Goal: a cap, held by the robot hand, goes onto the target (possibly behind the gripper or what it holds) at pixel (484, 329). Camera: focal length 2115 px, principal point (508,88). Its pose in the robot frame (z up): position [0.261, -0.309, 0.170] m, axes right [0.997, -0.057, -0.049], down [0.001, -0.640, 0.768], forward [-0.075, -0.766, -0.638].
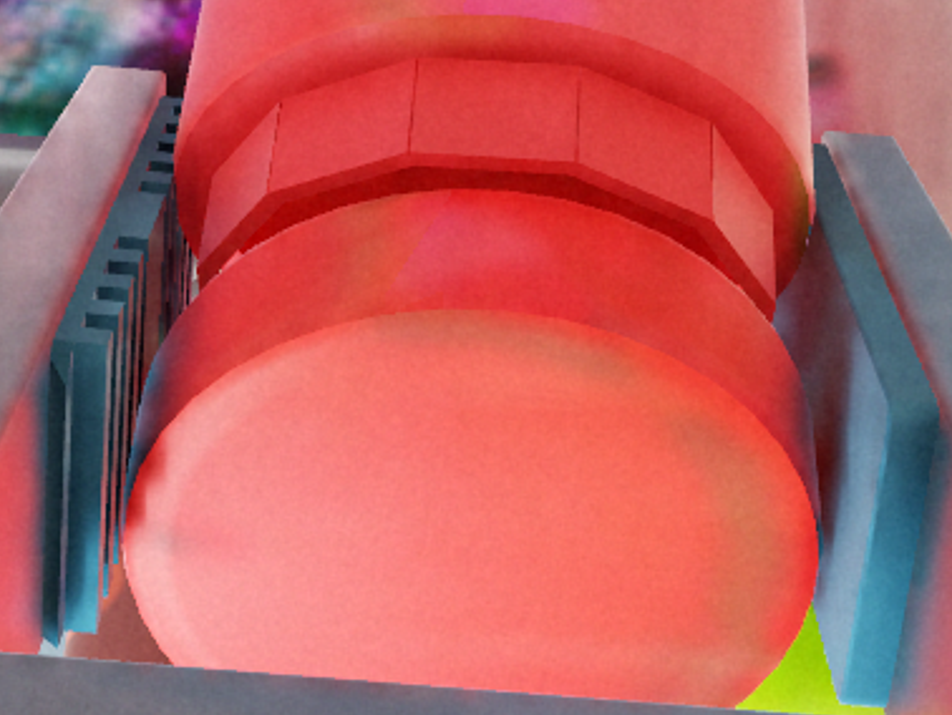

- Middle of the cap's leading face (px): (476,445)
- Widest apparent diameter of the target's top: 575 px
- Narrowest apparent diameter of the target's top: 316 px
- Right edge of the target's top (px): (772,348)
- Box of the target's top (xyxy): [198, 154, 772, 472]
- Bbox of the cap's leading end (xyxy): [143, 181, 811, 665]
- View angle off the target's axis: 57°
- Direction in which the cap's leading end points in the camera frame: [0.02, -0.58, 0.82]
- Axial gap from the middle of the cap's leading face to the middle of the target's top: 6.5 mm
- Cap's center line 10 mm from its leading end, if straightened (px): (467,574)
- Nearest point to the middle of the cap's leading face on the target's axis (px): (478,408)
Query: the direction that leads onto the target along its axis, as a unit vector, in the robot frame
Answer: [0.00, 0.00, -1.00]
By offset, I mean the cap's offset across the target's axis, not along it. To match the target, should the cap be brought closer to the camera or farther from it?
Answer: Closer
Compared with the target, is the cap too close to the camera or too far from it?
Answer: Too far
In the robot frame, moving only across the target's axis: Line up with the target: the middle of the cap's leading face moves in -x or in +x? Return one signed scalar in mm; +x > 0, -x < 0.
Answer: 0.5
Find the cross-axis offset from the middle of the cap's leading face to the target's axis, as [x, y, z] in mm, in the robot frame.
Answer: [0.5, 5.0, 0.0]
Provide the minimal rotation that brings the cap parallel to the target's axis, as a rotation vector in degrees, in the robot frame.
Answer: [15, -3, 0]
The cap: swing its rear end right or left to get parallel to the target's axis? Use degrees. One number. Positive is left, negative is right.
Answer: 1
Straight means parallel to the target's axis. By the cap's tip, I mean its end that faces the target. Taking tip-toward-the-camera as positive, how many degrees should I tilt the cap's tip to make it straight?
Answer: 15 degrees
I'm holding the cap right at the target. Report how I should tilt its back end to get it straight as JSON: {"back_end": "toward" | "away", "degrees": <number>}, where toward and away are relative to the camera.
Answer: {"back_end": "away", "degrees": 15}
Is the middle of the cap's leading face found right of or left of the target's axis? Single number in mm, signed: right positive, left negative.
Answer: 0.0
